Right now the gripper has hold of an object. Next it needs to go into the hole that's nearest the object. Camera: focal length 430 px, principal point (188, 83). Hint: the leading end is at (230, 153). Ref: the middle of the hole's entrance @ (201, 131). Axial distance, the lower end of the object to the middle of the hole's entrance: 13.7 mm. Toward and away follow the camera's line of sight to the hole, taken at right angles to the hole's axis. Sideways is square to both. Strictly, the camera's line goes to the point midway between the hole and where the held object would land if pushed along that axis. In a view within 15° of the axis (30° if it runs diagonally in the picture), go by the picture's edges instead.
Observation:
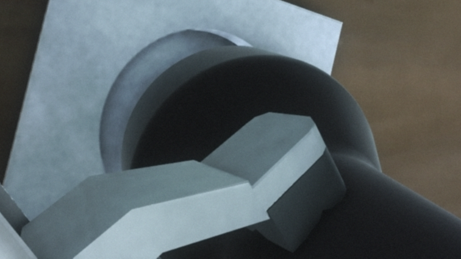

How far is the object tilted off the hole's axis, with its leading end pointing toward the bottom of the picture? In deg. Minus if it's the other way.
-10

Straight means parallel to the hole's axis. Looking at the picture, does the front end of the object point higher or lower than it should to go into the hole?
higher

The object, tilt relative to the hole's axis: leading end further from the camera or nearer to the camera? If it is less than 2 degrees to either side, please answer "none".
Further

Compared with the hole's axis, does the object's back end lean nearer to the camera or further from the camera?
Nearer

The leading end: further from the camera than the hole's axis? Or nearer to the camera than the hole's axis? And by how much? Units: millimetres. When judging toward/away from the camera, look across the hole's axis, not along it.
8 mm further

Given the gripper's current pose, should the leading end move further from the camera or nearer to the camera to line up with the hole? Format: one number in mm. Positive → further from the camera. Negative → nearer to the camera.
-8

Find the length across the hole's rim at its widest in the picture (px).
206

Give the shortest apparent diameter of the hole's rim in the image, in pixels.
186

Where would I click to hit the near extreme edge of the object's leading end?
(133, 108)

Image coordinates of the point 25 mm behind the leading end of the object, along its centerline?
(255, 180)

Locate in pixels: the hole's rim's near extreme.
(109, 89)

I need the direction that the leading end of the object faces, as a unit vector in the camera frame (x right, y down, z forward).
[-0.22, -0.19, 0.96]

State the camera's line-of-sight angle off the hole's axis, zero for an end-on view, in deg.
25

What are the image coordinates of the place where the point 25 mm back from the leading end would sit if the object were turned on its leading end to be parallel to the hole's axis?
(265, 170)
